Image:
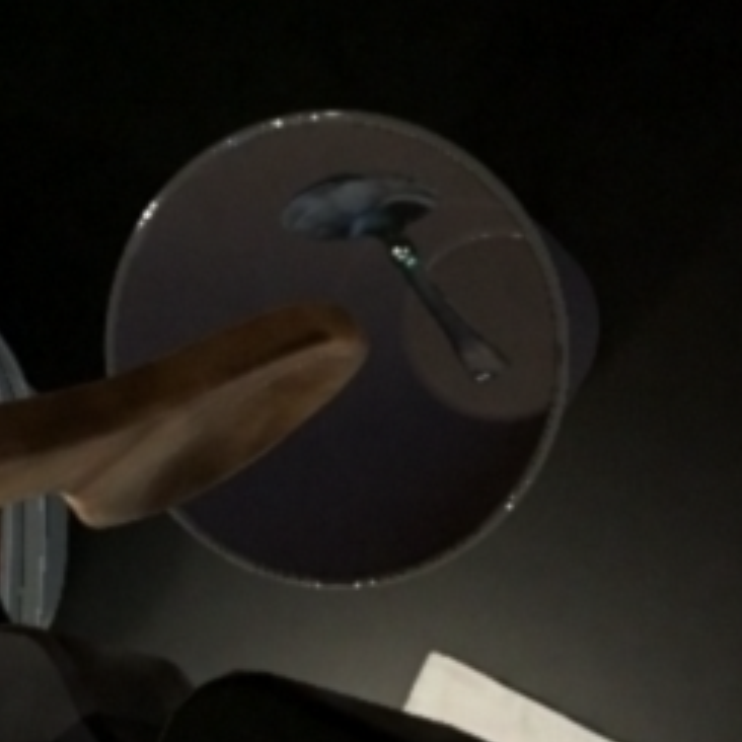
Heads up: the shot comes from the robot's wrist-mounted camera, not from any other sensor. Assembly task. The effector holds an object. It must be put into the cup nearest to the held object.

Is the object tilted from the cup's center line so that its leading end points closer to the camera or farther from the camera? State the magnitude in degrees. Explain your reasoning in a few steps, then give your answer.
If it were straight, the object would be seen about 19° from end-on
It's seen about 15° from end-on
Its back end leans 19 - 15 = 4° closer to the camera, so its leading end points farther from the camera
Final answer: farther, 4 deg
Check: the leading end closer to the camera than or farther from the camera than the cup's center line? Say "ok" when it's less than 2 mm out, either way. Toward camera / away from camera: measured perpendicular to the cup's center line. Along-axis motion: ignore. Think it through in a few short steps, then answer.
Leading end at [293, 404], cup at [323, 352]
Gap along the axis ≈ 47.1 mm
Pushed straight in, it lands at [366, 387]
Its miss has a component of 35.8 px closer to the camera
Scale that way ≈ 4.78 px/mm
Offset = 35.8 / 4.78 = 7.5 mm
Final answer: closer
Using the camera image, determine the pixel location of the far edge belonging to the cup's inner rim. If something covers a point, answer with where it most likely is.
[115, 394]
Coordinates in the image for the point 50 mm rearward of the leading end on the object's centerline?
[208, 426]
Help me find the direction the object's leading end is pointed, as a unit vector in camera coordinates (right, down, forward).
[0.31, -0.07, 0.95]
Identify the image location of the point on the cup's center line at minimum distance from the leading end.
[244, 365]
